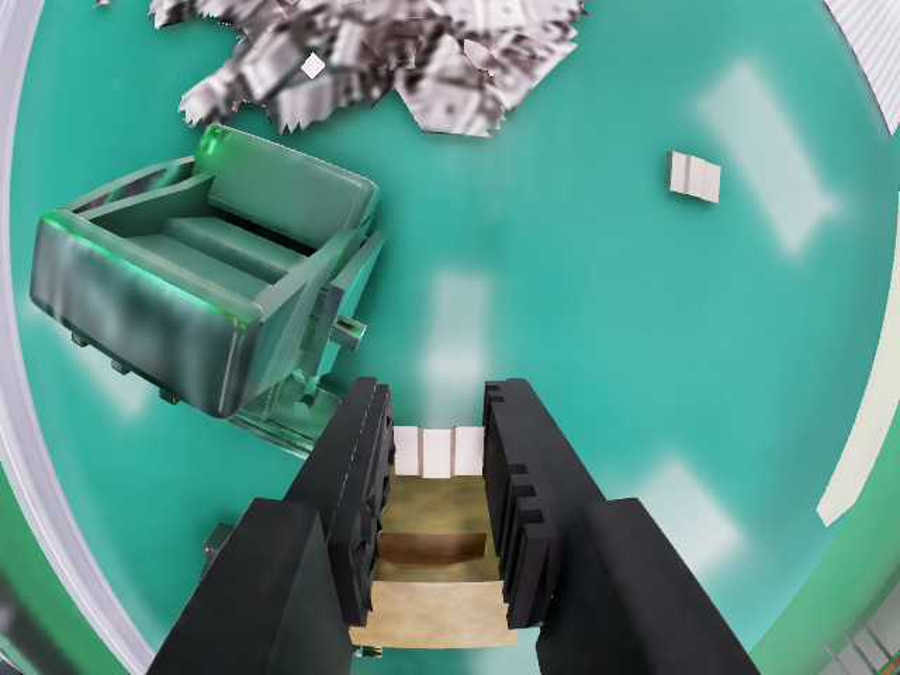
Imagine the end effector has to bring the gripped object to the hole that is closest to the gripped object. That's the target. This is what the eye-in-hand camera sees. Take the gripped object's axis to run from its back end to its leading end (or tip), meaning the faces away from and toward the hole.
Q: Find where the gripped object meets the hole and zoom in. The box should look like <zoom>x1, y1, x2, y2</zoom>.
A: <zoom>330, 350, 620, 640</zoom>
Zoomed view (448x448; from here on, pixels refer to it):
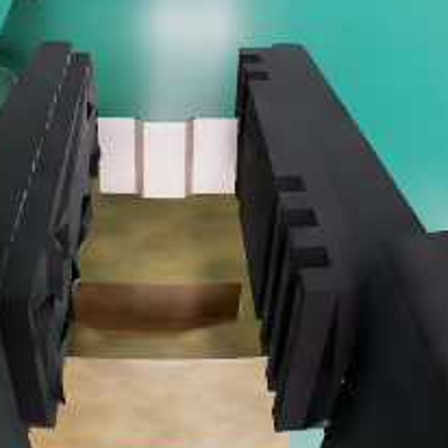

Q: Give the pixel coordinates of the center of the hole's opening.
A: (147,308)

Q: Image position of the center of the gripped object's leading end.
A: (170,190)

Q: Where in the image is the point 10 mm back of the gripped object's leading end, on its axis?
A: (171,117)

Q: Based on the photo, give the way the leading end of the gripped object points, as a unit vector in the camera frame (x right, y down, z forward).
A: [-0.02, 0.96, 0.28]

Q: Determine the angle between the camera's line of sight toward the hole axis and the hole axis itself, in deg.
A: 43.8

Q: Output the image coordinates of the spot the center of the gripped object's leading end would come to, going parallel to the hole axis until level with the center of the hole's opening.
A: (169,266)

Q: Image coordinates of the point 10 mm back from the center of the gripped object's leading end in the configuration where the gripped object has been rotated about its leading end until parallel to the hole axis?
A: (171,117)

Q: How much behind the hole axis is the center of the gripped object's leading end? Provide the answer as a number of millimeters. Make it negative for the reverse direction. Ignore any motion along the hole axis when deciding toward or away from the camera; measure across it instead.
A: 7.7

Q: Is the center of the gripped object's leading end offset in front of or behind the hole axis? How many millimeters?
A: 7.7 mm behind

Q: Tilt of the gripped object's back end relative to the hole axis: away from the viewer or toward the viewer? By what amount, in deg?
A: 0.2 degrees toward
